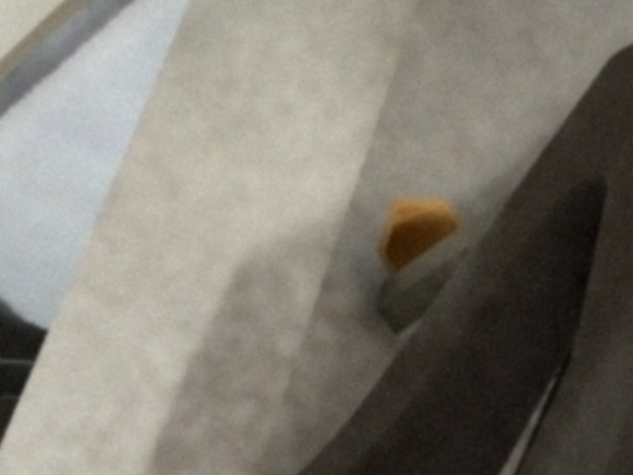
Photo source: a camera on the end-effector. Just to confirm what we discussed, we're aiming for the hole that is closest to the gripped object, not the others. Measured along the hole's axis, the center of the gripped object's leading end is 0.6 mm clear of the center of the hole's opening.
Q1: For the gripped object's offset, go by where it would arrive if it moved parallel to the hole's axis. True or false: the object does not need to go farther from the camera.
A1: False

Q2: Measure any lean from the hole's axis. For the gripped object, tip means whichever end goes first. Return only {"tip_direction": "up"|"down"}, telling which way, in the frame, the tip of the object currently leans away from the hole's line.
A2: {"tip_direction": "down"}

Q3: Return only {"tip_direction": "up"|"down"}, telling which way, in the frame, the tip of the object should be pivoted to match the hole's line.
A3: {"tip_direction": "up"}

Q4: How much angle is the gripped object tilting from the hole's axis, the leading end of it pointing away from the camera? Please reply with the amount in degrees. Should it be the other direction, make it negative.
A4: -6

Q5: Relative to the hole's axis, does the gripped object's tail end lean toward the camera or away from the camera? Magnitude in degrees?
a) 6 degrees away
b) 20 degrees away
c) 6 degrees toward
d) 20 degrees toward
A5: a
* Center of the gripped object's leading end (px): (401, 308)
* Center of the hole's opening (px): (430, 252)
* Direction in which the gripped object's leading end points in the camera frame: [-0.64, 0.50, 0.58]
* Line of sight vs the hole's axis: 38 degrees
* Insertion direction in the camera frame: [-0.64, 0.34, 0.69]
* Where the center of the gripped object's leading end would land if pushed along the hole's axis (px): (396, 309)
